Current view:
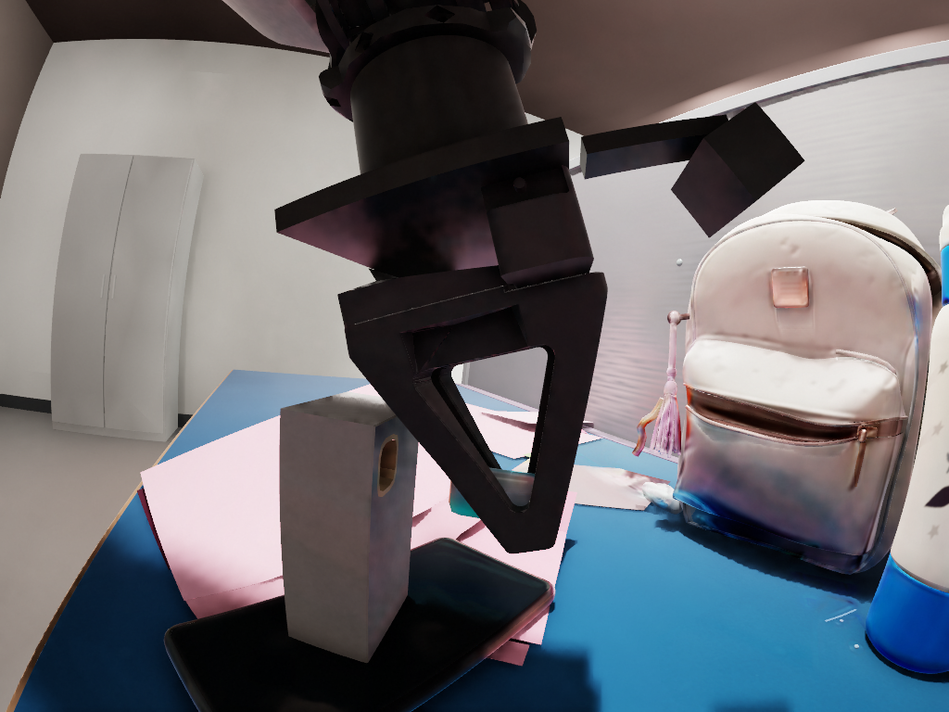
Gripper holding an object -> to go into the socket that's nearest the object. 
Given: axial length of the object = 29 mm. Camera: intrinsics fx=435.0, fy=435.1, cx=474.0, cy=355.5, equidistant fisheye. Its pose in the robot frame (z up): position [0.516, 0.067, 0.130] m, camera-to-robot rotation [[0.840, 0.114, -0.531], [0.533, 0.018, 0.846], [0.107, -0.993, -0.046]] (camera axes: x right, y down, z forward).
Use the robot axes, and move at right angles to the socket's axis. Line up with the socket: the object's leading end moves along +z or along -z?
+z
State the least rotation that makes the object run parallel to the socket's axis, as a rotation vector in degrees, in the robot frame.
[0, 1, 3]
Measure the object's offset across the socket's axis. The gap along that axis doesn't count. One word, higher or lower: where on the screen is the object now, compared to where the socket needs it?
lower
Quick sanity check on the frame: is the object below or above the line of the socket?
Below
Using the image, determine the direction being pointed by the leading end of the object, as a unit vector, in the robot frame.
[-0.94, -0.35, -0.02]
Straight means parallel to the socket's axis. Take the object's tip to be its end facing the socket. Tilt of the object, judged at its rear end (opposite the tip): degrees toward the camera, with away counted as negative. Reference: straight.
3°
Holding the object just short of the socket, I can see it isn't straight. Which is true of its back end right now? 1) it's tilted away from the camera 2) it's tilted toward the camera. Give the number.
2
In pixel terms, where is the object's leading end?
(451, 487)
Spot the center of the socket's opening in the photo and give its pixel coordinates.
(388, 464)
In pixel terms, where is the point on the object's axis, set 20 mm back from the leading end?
(514, 497)
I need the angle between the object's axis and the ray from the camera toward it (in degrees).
78 deg
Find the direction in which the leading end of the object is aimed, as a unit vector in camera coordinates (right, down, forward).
[-0.97, -0.10, 0.20]
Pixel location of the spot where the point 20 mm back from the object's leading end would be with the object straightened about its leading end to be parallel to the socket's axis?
(514, 496)
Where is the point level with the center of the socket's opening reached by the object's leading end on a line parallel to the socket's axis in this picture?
(387, 475)
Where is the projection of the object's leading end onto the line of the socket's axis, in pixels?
(453, 476)
